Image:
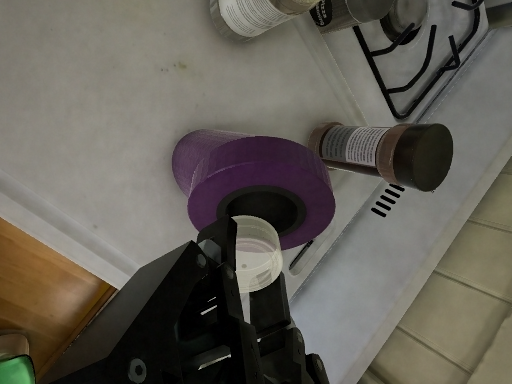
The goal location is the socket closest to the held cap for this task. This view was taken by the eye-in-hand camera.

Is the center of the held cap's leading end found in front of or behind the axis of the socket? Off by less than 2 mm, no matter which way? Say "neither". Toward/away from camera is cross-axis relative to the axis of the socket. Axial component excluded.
neither
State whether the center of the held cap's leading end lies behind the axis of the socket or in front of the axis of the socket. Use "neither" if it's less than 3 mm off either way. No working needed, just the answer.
neither
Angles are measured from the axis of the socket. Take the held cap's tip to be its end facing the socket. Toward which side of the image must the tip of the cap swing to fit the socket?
Right
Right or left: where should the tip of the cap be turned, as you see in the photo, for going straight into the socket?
right
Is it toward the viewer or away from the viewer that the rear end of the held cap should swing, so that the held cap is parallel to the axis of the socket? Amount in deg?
17 deg away
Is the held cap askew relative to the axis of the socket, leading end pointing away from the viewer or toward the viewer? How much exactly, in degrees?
17 deg away
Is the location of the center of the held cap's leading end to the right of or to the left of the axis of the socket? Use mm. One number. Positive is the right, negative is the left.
-11.5
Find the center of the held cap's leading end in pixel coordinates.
(242, 244)
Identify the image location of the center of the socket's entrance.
(261, 215)
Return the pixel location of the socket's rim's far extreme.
(260, 236)
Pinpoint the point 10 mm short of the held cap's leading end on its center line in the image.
(243, 256)
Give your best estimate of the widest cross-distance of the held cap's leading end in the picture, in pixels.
73
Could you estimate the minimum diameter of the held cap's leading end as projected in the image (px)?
55
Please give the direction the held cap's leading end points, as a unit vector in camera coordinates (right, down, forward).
[-0.07, -0.53, 0.85]
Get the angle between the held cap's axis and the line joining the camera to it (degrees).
41
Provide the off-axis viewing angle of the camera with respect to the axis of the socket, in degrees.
53
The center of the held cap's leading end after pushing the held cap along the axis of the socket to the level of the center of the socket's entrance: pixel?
(243, 214)
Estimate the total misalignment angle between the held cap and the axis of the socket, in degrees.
17
